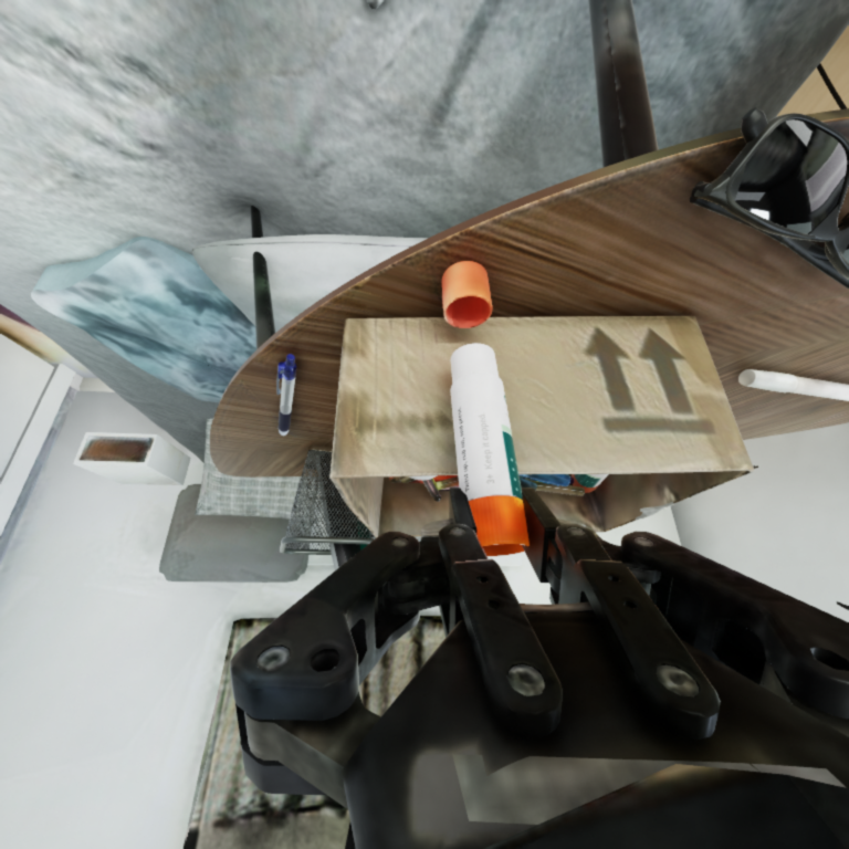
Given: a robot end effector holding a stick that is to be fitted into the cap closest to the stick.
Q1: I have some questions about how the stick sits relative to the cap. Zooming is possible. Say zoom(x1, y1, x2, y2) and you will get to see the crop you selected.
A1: zoom(290, 230, 610, 550)
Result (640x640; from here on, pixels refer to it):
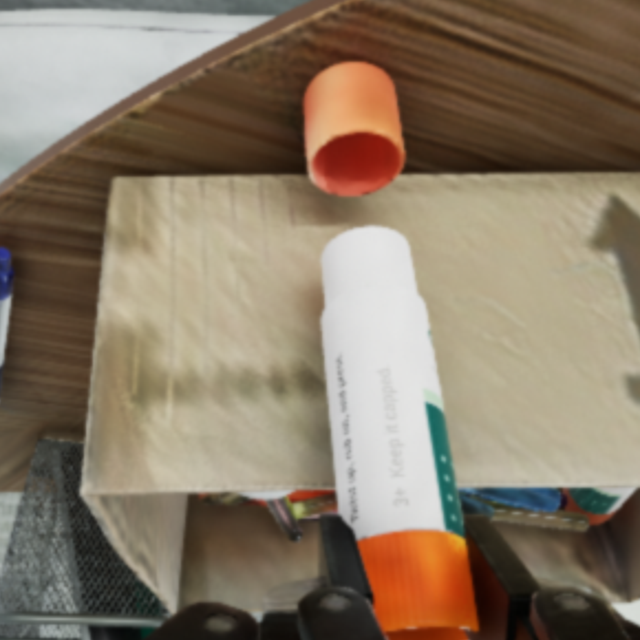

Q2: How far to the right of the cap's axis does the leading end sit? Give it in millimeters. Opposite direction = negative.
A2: 0.1

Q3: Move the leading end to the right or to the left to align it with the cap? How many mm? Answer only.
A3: 0.1 mm left

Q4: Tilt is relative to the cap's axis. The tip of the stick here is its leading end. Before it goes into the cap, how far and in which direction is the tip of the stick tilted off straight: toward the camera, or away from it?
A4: 4° away from the camera

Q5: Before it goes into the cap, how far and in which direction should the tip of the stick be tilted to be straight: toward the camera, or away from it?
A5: 4° toward the camera

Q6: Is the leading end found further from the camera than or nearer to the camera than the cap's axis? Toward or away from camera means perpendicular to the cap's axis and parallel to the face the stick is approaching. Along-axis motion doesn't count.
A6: Further

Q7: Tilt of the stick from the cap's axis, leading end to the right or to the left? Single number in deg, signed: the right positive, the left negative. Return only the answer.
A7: -1

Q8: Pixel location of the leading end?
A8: (365, 256)

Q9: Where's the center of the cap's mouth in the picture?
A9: (355, 164)

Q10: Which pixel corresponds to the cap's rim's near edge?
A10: (352, 132)

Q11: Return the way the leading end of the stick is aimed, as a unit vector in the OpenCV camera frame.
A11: [-0.04, -0.87, 0.49]

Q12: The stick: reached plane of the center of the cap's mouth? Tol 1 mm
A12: No

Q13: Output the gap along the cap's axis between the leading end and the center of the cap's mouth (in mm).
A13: 24.7

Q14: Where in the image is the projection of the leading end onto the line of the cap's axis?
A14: (363, 239)

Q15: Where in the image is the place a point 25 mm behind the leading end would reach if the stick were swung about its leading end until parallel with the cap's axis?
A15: (373, 338)

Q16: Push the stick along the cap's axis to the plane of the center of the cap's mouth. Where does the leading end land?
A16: (357, 183)
